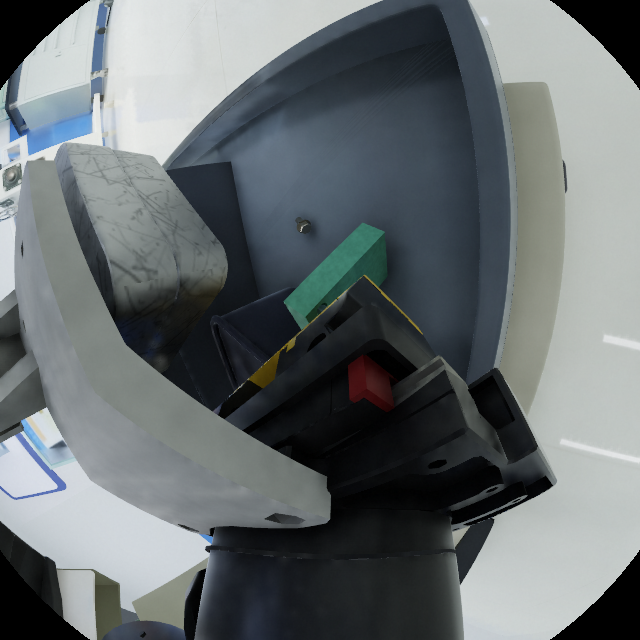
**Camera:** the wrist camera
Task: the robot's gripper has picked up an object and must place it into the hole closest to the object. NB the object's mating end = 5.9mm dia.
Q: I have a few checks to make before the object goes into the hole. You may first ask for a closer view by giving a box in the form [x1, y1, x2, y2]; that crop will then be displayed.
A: [270, 250, 370, 350]
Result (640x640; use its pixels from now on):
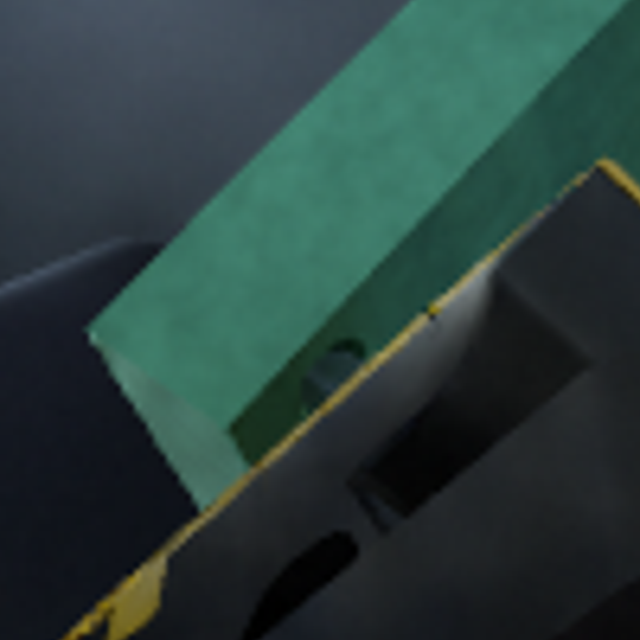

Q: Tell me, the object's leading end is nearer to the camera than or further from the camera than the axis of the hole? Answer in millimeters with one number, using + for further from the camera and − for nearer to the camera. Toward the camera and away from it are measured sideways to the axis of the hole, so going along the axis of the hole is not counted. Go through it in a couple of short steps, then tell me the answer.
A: Leading end at (329, 382), hole at (334, 380)
Gap along the axis ≈ 0.7 mm
Pushed straight in, it lands at (322, 378)
Its miss has a component of 10.8 px nearer to the camera
Scale that way ≈ 6.06 px/mm
Offset = 10.8 / 6.06 = 1.8 mm
Answer: -1.8

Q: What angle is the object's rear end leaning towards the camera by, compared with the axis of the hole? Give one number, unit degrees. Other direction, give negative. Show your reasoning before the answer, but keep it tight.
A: If it were straight, the object would be seen about 60° from end-on
It's seen about 50° from end-on
Its rear end leans 60 - 50 = 10° nearer to the camera, so its leading end points further from the camera
Answer: 10

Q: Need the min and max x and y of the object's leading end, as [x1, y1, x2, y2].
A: [300, 349, 357, 415]

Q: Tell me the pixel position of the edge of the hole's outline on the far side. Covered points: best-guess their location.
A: (353, 393)

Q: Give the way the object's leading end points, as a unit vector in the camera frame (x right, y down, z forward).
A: [-0.63, -0.46, 0.63]
